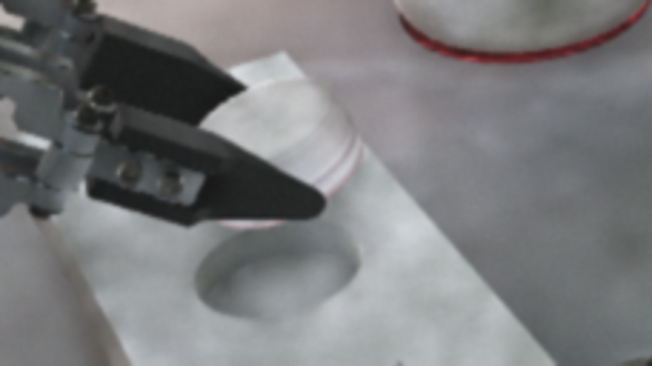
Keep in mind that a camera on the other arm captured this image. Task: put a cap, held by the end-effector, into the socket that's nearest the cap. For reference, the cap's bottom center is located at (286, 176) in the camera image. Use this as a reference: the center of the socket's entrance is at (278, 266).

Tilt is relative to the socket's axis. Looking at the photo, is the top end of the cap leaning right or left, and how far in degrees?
Left, 13.4°

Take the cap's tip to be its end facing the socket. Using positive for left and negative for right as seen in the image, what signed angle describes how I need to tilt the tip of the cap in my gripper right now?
13.4°

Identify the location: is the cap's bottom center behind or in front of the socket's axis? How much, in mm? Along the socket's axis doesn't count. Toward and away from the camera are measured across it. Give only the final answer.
behind, 9.6 mm

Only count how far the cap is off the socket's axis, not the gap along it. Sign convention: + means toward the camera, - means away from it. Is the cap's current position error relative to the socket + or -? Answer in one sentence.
The error is -.

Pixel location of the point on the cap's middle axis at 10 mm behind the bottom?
(272, 146)

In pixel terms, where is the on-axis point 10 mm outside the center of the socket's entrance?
(273, 235)

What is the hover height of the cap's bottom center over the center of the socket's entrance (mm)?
21.1 mm

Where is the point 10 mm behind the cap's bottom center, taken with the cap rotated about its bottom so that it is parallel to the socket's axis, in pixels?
(281, 144)

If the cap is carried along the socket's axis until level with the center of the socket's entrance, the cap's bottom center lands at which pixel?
(297, 242)
